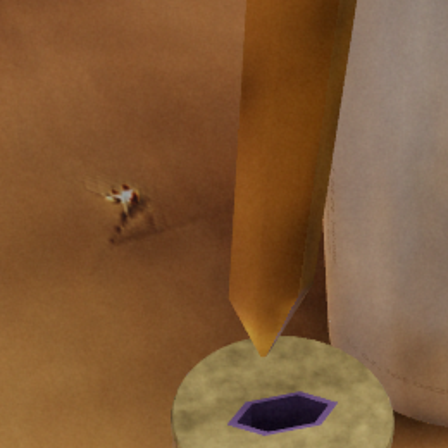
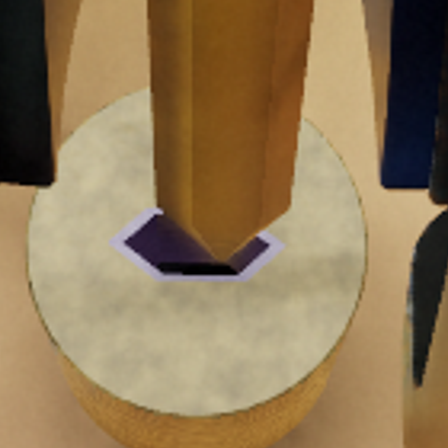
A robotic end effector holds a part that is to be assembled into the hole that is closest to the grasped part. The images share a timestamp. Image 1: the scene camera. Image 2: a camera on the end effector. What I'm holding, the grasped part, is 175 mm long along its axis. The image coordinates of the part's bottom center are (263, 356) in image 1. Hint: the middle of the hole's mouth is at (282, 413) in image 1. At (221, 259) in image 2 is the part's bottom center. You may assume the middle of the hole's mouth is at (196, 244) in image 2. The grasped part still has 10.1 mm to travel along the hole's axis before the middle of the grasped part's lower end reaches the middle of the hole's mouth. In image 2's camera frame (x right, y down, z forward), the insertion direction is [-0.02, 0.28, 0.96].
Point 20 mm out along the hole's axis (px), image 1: (288, 320)
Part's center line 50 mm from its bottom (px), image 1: (292, 93)
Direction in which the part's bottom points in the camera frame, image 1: [-0.07, 0.53, 0.84]
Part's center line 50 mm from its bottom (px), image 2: (228, 59)
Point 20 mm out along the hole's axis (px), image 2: (196, 206)
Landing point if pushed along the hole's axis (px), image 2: (220, 277)
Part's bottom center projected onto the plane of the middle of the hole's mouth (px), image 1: (262, 401)
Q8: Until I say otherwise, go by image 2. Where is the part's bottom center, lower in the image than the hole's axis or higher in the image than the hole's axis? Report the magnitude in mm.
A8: Lower, 3.3 mm
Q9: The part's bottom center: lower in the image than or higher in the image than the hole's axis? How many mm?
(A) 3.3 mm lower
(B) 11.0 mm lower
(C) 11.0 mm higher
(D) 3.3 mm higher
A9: A
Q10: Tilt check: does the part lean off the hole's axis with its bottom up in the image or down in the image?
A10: Down
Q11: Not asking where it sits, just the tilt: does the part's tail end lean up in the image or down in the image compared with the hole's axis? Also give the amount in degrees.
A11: Up, 8°
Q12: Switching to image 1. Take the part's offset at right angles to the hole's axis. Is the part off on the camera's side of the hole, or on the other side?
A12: the other side
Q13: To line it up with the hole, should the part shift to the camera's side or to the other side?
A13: the camera's side
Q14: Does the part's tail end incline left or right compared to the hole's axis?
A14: Right
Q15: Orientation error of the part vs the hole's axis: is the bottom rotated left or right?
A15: Left
